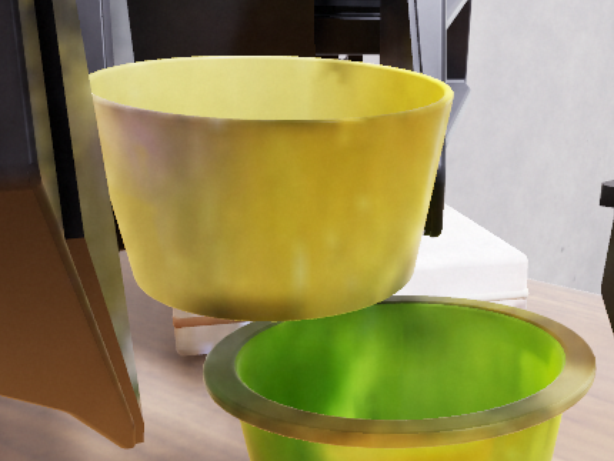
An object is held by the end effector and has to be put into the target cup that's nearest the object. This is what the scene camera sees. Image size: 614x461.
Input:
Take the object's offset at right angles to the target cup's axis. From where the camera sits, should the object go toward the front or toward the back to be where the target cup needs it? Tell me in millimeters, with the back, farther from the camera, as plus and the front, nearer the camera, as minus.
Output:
-14 mm
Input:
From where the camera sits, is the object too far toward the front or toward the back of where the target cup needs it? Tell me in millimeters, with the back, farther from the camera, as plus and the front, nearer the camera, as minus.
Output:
+14 mm
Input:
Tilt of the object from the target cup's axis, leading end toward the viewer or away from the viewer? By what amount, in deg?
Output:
7 degrees away
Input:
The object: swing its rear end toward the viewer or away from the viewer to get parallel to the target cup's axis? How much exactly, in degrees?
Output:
7 degrees away
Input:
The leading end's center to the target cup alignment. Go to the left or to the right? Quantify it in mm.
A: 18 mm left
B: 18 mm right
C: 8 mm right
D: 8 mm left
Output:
B
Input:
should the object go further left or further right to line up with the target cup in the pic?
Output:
further right
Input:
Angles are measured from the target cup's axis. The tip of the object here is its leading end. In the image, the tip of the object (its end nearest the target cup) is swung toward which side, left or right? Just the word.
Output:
left
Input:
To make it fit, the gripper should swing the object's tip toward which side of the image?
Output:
Right
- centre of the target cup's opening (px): [402, 349]
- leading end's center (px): [278, 264]
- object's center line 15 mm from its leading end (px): [276, 170]
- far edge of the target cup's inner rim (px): [391, 301]
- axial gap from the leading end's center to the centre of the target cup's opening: 10 mm
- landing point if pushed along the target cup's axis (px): [281, 323]
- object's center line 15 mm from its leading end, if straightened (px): [273, 168]
